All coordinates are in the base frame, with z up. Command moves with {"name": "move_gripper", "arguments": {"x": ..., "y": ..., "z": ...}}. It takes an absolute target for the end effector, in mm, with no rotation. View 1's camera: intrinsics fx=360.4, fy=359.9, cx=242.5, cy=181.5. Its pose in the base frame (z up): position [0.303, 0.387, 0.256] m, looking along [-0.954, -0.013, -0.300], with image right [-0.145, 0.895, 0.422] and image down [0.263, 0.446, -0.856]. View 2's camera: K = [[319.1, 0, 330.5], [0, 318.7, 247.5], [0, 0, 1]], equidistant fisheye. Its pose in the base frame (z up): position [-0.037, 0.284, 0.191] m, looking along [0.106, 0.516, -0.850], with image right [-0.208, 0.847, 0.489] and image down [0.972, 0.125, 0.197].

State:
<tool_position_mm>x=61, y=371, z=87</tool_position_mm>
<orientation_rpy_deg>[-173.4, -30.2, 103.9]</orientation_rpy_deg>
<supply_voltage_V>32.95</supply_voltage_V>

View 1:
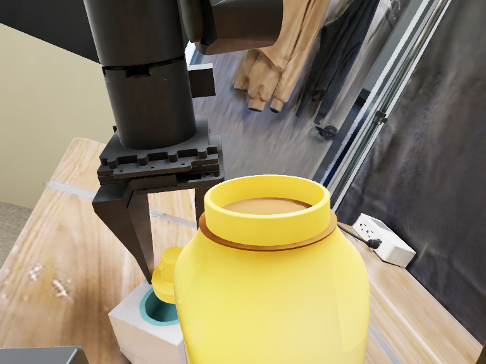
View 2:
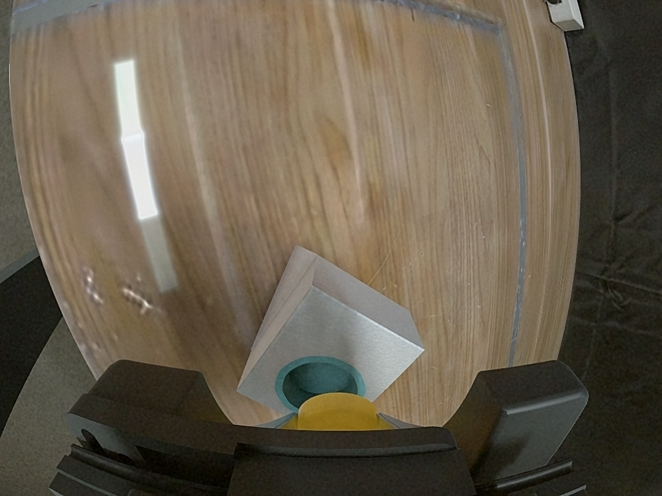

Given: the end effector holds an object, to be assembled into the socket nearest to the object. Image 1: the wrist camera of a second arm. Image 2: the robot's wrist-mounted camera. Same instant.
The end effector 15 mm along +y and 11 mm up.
{"name": "move_gripper", "arguments": {"x": 61, "y": 386, "z": 98}}

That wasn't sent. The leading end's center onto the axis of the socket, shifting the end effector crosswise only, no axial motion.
{"name": "move_gripper", "arguments": {"x": 63, "y": 362, "z": 82}}
